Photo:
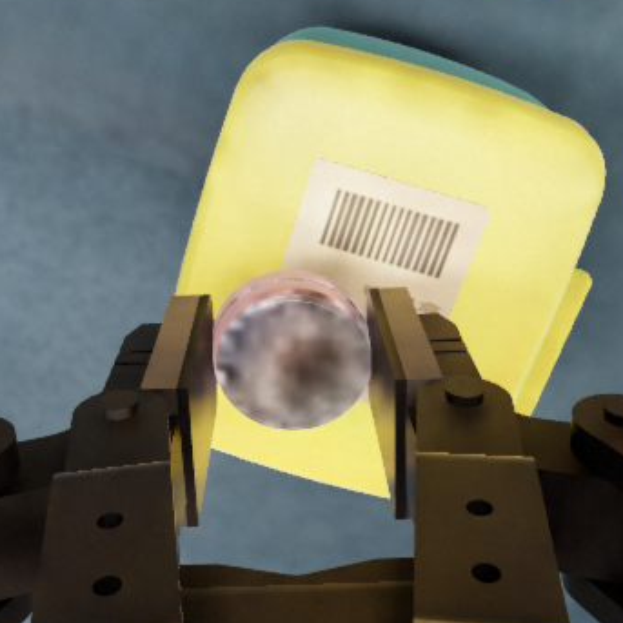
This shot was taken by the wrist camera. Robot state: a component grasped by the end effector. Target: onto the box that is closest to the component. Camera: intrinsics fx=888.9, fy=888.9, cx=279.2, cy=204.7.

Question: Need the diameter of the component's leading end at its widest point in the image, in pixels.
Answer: 157 px
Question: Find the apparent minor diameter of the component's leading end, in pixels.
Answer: 138 px
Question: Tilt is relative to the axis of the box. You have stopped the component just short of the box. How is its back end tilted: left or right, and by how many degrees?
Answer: Right, 4°
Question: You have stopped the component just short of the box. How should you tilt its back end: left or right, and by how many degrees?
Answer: Left, 4°
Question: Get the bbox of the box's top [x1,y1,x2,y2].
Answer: [173, 86, 587, 498]
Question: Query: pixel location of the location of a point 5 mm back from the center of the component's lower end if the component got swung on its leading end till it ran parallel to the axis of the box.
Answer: (288, 355)
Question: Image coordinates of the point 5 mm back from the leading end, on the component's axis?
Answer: (290, 354)
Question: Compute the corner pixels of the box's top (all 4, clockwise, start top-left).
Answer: (268, 86), (587, 181), (448, 498), (173, 421)
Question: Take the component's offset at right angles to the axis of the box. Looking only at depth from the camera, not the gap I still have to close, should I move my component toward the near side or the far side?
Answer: Toward the near side.
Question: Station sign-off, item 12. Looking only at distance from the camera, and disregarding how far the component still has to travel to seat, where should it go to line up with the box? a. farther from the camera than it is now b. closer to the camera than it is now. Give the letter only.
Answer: b
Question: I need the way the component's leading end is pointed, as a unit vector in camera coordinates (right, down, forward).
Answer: [0.00, -0.34, 0.94]
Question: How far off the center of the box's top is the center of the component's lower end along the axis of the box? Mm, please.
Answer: 11.8 mm
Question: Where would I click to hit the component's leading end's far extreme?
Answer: (288, 408)
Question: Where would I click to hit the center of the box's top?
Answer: (365, 309)
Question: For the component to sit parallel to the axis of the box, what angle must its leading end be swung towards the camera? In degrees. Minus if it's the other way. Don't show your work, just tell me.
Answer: 1
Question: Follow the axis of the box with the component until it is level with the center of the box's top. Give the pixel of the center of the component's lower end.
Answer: (293, 310)
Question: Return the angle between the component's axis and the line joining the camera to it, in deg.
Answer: 29°
